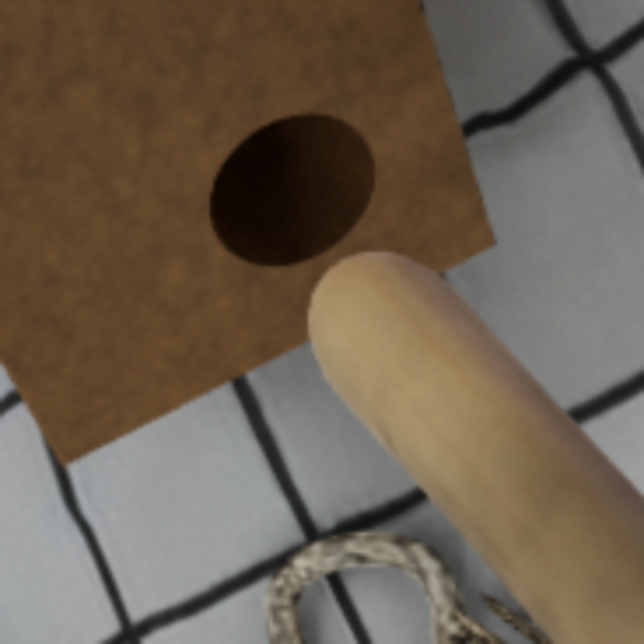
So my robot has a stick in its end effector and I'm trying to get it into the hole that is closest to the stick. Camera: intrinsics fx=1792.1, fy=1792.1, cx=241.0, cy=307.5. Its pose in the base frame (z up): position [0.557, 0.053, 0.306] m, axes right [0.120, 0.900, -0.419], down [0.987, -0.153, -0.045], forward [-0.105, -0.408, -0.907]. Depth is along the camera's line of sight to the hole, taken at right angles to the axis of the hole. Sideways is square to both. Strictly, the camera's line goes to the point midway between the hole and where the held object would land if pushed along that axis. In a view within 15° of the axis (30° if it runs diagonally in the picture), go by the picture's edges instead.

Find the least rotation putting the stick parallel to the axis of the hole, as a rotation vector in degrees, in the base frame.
[2, 1, -4]
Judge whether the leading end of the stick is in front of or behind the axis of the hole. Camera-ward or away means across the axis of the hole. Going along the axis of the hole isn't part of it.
in front
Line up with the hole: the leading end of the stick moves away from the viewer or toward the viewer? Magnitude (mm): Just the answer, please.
5.7 mm away
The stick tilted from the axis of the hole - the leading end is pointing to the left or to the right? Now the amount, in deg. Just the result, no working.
5° left
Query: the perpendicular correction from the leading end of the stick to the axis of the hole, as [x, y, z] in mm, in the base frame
[2.8, 1.2, -4.9]
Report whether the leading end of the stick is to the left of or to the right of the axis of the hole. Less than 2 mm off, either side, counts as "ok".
ok
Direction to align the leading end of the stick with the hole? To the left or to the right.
right
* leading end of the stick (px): (356, 297)
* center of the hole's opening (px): (293, 192)
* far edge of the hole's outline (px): (331, 247)
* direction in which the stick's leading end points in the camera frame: [-0.39, -0.50, 0.77]
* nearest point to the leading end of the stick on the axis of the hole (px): (384, 322)
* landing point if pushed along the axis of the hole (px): (267, 168)
